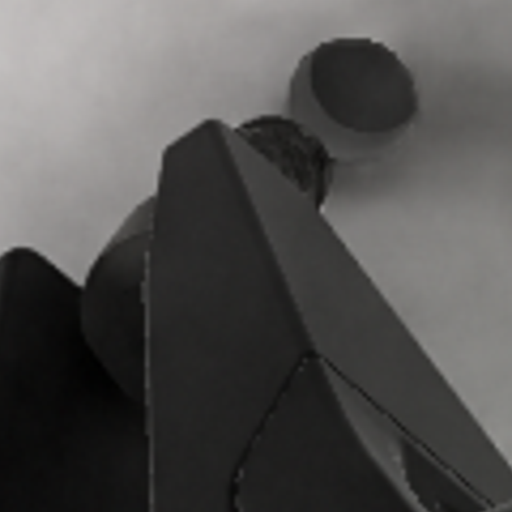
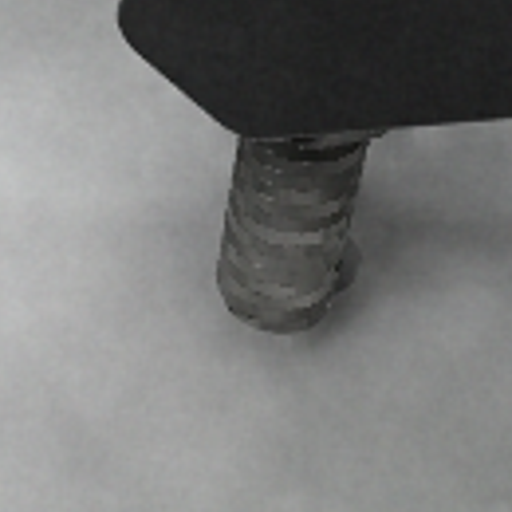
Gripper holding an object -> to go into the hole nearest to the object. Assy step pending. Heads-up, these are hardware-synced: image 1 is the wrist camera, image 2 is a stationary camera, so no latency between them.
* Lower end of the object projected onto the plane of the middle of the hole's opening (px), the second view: x=270, y=312
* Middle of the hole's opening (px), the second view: x=299, y=253
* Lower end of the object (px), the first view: x=276, y=168
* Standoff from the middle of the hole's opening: 2 mm
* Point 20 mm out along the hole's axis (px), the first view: x=308, y=165
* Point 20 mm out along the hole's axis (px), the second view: x=337, y=25
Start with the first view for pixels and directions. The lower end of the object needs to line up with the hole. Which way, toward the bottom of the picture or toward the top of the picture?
Up
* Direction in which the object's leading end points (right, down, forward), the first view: [0.27, -0.26, 0.93]
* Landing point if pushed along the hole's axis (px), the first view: x=281, y=161
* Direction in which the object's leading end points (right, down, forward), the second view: [-0.04, 0.66, 0.75]
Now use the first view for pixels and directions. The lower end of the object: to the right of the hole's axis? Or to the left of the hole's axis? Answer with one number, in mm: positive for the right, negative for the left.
-5
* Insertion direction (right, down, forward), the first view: [0.22, -0.15, 0.96]
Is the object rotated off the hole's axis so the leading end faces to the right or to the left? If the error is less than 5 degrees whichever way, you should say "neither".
neither
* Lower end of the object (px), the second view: x=273, y=288
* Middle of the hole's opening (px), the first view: x=352, y=99
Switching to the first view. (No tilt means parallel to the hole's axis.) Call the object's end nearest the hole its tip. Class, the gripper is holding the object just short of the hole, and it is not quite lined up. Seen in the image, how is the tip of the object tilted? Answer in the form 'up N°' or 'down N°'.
up 7°
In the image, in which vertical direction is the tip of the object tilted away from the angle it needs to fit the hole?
Up
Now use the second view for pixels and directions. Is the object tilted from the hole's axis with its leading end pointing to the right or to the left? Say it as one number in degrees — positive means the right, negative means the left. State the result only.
-1
